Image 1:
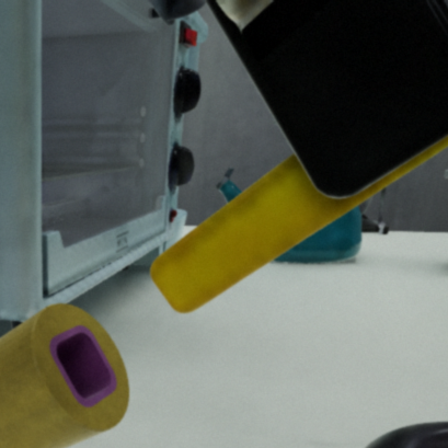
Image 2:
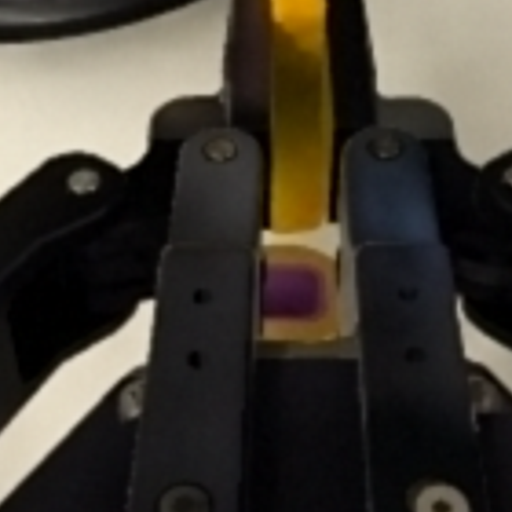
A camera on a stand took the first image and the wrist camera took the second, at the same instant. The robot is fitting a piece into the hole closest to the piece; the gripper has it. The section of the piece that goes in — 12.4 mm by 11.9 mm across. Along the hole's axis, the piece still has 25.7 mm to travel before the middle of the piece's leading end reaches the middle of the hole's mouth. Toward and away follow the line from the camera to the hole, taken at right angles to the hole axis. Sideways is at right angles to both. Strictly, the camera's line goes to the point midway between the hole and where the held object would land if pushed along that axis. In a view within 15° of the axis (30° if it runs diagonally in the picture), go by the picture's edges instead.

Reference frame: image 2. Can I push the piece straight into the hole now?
Not yet. Tilt the piece's tail end 4° away from the camera, pivoting on its leading end. Turn it 7° clockwise, as seen from its tail end. Move the piece 0.7 mm left and 5.1 mm away from the camera. Then guide it straight in.
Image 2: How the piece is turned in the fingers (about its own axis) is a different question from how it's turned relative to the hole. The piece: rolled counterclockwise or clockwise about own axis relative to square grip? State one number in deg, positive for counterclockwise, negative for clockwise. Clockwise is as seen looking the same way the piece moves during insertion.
+9
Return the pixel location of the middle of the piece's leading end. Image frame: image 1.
(168, 288)
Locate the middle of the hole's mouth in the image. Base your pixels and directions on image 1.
(84, 365)
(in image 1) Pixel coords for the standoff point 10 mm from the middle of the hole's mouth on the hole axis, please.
(119, 346)
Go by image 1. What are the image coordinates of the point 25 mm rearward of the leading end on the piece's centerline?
(288, 203)
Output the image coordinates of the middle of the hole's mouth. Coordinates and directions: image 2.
(285, 292)
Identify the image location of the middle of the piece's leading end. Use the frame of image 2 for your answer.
(291, 217)
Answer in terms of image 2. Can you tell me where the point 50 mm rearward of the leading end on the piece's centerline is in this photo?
(297, 10)
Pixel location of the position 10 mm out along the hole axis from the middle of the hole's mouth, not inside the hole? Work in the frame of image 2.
(286, 257)
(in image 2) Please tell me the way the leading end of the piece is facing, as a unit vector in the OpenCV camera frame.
[-0.03, 0.79, 0.61]
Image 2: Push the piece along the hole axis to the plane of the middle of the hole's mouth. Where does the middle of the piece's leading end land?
(287, 310)
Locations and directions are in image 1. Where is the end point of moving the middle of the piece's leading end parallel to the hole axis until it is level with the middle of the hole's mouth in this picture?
(72, 344)
